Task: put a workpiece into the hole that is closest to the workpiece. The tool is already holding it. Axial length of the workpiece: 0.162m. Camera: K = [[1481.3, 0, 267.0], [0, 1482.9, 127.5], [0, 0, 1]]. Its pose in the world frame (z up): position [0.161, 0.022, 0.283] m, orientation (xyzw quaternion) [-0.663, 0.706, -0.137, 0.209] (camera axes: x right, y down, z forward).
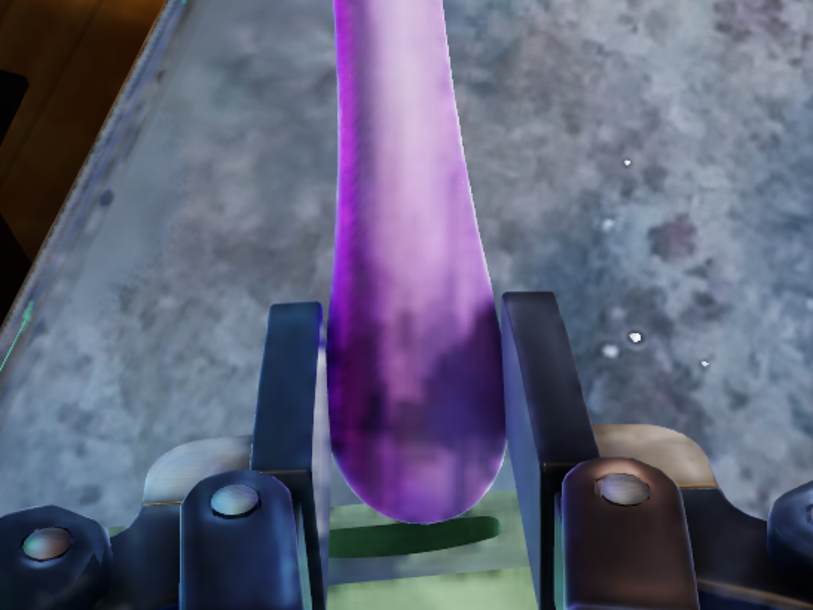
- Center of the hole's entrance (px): (397, 538)
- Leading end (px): (429, 513)
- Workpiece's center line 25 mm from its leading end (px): (414, 341)
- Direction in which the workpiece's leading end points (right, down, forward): [0.11, 0.95, 0.28]
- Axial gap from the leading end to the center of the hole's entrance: 0.49 cm
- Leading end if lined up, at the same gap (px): (394, 503)
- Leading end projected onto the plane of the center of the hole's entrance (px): (432, 549)

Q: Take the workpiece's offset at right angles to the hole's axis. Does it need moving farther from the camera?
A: Yes.

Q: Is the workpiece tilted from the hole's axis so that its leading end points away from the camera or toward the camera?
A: Away

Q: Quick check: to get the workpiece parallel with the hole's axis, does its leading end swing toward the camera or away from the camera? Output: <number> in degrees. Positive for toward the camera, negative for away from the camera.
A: 13.4

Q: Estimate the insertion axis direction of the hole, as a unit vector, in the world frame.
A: [-0.85, 0.00, -0.52]

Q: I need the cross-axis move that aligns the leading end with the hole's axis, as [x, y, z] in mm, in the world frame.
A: [2.7, 4.6, -4.4]

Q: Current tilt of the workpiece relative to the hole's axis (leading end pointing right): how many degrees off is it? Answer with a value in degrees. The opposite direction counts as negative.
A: 0.4

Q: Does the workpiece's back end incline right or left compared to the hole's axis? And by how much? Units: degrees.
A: 0.4° left

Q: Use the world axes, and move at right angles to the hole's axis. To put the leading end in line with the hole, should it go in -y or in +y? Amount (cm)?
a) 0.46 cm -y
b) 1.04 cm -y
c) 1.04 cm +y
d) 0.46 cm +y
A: d
